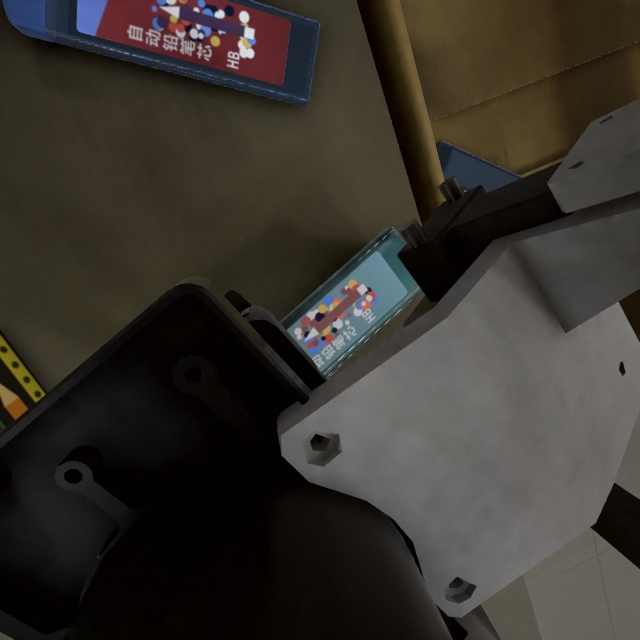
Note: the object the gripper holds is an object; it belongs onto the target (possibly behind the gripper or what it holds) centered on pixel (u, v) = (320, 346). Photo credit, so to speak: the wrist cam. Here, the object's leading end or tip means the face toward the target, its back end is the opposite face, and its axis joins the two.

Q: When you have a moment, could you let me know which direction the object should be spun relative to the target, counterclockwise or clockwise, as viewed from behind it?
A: Counterclockwise
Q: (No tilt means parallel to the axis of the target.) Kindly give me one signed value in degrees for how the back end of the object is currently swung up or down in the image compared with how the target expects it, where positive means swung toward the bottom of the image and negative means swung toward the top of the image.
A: -3°
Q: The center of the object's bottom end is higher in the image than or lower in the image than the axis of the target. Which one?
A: higher
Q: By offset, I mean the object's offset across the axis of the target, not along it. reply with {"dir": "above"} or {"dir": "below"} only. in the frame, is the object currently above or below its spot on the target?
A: {"dir": "above"}
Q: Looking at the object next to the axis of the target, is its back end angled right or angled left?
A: right
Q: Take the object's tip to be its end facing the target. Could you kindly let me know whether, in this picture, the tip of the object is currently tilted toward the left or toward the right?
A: The tip is tilted toward the left.
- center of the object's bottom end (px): (312, 336)
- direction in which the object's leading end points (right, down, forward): [-0.25, -0.16, 0.96]
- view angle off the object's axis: 18 degrees
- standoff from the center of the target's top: 5.7 mm
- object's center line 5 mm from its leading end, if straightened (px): (314, 339)
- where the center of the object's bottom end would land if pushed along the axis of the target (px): (310, 333)
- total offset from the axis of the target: 8.4 mm
